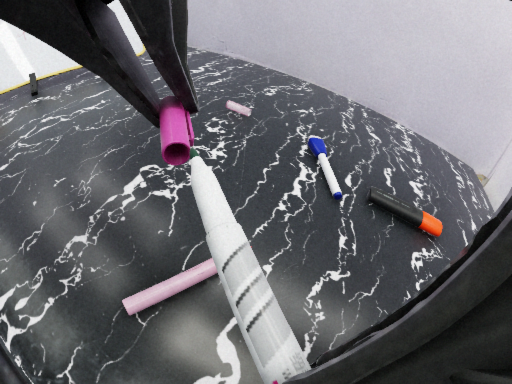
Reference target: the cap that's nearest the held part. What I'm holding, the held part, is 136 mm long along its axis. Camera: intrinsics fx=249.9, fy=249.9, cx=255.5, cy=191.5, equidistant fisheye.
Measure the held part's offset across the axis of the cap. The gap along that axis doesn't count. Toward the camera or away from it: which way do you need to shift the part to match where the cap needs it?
Away
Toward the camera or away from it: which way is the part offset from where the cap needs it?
Toward
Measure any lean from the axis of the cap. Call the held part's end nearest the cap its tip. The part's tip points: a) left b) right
a
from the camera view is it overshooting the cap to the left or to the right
to the right
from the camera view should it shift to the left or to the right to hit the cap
to the left
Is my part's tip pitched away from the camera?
No.
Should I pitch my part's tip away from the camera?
Yes.
